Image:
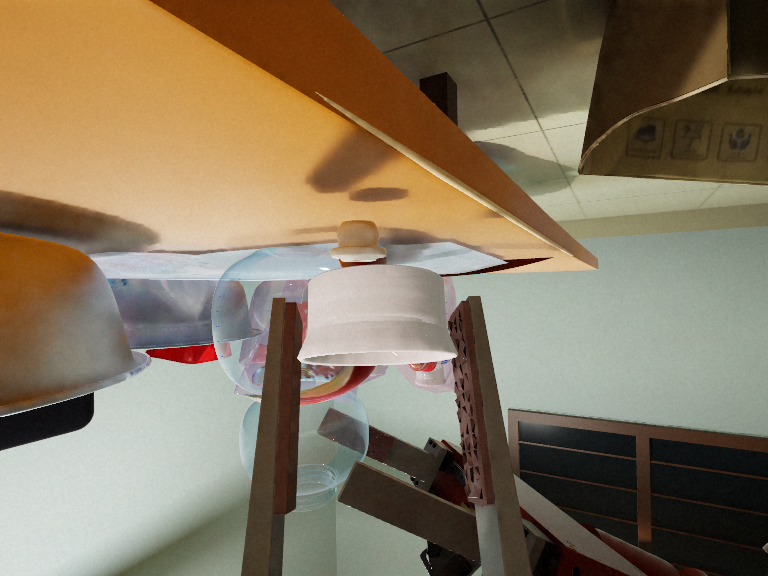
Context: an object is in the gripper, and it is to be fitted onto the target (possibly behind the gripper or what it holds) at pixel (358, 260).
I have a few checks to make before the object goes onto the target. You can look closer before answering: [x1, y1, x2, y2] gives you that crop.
[260, 210, 470, 420]
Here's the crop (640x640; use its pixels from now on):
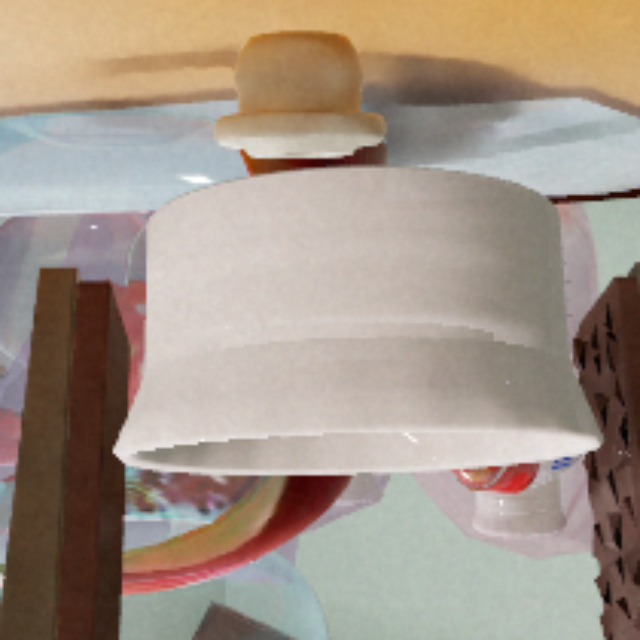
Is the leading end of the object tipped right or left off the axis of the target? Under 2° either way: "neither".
neither
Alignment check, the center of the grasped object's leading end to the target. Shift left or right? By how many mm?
left, 5 mm
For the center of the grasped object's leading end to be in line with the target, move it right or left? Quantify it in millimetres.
left, 5 mm
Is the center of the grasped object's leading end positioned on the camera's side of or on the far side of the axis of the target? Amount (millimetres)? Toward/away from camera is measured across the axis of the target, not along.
Can't tell exactly from this view: probably between 5 mm to the camera's side and 13 mm to the far side. A closer look or another angle would help.
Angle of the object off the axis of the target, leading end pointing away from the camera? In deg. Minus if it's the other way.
14
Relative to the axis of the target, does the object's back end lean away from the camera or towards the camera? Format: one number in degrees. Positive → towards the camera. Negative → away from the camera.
14
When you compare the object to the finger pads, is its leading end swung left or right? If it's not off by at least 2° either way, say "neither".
neither
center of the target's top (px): (300, 155)
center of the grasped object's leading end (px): (354, 226)
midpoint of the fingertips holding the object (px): (356, 310)
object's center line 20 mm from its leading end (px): (359, 423)
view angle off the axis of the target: 86°
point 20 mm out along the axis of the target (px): (303, 354)
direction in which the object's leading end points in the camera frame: [-0.03, -0.97, 0.25]
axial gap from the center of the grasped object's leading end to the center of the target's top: 7 mm
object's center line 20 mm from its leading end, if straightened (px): (357, 422)
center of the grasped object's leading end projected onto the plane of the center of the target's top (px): (352, 155)
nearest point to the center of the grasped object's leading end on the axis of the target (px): (301, 226)
